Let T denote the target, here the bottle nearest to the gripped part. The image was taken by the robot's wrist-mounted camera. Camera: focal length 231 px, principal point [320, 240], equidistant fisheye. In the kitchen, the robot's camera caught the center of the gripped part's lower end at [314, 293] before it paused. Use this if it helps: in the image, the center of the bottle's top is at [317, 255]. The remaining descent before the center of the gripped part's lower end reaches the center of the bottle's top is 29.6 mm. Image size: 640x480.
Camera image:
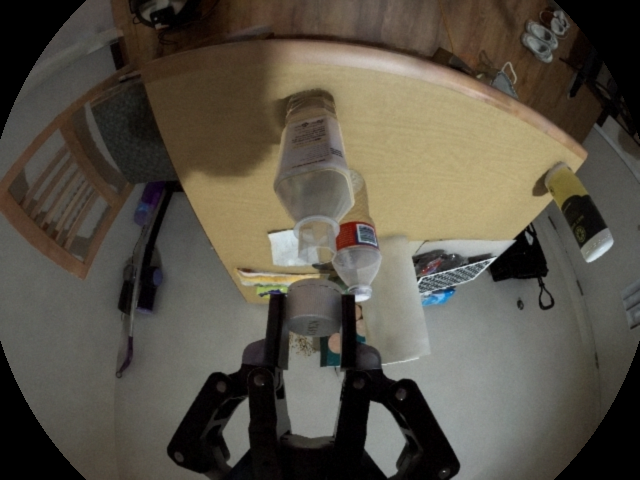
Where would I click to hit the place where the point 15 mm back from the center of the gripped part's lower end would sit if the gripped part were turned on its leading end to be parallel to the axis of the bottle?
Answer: [315, 319]
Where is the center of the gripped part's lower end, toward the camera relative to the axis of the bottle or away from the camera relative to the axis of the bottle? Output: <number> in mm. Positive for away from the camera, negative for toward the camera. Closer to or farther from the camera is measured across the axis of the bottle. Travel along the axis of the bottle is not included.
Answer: -10.3
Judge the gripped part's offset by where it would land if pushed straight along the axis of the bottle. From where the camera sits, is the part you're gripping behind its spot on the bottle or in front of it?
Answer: In front
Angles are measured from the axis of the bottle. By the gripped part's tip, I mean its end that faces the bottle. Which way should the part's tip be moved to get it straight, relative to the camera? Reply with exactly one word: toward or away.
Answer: toward
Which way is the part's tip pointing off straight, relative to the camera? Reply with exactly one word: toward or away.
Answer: away
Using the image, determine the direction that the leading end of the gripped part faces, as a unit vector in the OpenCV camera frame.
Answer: [0.04, -0.73, 0.68]
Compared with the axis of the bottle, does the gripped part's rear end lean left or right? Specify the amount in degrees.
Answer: Left, 4.0 deg
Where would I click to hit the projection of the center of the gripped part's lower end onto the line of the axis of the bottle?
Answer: [318, 298]
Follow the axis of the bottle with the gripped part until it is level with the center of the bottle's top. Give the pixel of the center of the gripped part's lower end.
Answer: [313, 247]
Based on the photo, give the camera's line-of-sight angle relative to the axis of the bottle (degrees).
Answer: 60.9 deg
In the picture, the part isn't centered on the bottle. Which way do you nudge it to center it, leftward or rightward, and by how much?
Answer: Rightward, 2.2 mm
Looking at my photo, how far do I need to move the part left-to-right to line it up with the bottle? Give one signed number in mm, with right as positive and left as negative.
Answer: +2.2 mm
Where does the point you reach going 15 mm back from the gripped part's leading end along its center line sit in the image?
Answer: [313, 317]
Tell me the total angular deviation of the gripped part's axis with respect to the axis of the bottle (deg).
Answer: 10.6 deg
